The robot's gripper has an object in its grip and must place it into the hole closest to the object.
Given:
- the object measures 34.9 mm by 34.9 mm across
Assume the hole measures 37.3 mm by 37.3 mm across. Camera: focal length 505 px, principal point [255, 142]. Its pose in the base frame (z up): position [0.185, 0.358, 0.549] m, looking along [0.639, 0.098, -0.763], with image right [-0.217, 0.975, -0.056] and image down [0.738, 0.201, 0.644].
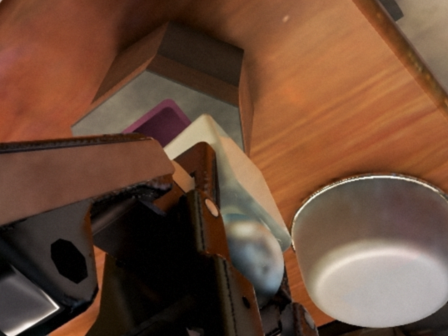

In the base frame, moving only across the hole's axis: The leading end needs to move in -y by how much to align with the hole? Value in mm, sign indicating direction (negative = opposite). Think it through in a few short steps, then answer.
Move right ≈ -15.8 mm, along [0.04, 1.00, -0.01]
Move away from the camera ≈ 10.9 mm, along [0.94, -0.04, 0.34]
y: -15.8 × 1.0 + 10.9 × -0.04 = -16.2 mm
Answer: 16.2
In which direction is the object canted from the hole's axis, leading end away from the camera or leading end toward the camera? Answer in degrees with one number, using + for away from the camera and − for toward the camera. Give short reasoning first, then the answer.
Leading end at [201, 172]
50 mm back along its center line: [222, 233]
If it were straight, that would be at [191, 243]
The difference has a component of 14.9 px toward the camera
At about 3.0 px/mm, that's 14.9 / 3.0 = 5.0 mm
Its back end leans asin(5.0 / 50) = 6° that way, so its leading end points away from the camera
Answer: 6
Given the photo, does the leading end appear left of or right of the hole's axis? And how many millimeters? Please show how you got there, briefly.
Leading end at [201, 172], hole at [163, 162]
Gap along the axis ≈ 26.0 mm
Pushed straight in, it lands at [204, 147]
Its miss has a component of 36.9 px right
Scale that way ≈ 2.33 px/mm
Offset = 36.9 / 2.33 = 15.8 mm
Answer: 15.8 mm right
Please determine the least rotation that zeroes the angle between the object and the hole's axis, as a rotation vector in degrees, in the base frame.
[9, 5, 3]
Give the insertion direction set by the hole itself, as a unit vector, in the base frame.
[0.34, -0.02, -0.94]
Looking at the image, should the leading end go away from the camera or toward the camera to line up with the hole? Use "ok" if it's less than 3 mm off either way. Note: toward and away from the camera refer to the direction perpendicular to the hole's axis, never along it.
away
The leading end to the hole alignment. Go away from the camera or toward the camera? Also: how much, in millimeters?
10.9 mm away
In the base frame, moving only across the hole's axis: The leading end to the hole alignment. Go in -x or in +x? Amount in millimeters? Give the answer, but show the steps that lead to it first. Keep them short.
Move right ≈ -15.8 mm, along [0.04, 1.00, -0.01]
Move away from the camera ≈ 10.9 mm, along [0.94, -0.04, 0.34]
x: -15.8 × 0.04 + 10.9 × 0.94 = 9.6 mm
Answer: 9.6 mm +x
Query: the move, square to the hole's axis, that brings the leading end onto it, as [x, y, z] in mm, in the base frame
[9.5, -16.2, 3.8]
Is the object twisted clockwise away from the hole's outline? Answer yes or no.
No
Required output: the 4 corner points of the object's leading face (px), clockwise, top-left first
[134, 171], [205, 110], [263, 173], [196, 231]
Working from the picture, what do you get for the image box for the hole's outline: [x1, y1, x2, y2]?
[101, 104, 223, 215]
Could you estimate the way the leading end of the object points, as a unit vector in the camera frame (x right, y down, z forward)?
[-0.23, -0.30, 0.93]
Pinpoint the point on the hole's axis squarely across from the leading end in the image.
[154, 188]
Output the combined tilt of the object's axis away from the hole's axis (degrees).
11
